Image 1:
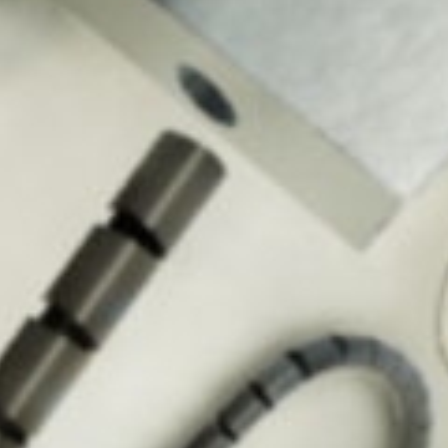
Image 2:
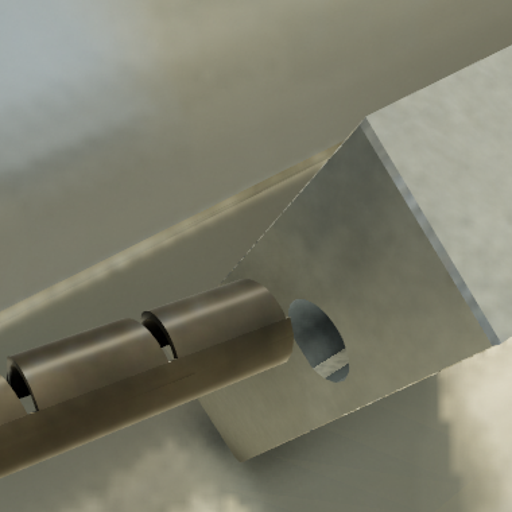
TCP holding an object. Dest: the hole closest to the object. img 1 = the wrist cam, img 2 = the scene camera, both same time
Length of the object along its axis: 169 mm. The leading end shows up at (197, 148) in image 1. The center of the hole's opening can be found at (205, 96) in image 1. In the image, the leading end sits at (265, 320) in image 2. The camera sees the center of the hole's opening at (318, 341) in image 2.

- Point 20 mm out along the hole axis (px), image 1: (108, 205)
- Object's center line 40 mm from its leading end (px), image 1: (25, 385)
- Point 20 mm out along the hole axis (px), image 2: (188, 421)
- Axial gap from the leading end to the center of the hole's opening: 7 mm
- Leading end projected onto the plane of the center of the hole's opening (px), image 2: (313, 293)
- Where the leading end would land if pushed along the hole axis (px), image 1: (236, 105)

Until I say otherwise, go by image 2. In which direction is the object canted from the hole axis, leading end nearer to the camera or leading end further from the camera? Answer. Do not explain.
Further

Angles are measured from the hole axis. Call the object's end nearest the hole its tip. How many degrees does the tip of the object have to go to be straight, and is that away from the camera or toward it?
8°, toward the camera

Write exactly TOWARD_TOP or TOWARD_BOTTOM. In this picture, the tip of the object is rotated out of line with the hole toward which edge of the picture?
TOWARD_BOTTOM

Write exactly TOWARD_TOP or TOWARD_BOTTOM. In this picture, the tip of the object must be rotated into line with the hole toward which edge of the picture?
TOWARD_TOP

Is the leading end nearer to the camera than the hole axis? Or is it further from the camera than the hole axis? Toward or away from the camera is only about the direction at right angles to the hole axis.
Nearer

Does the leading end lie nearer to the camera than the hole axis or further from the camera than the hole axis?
Nearer
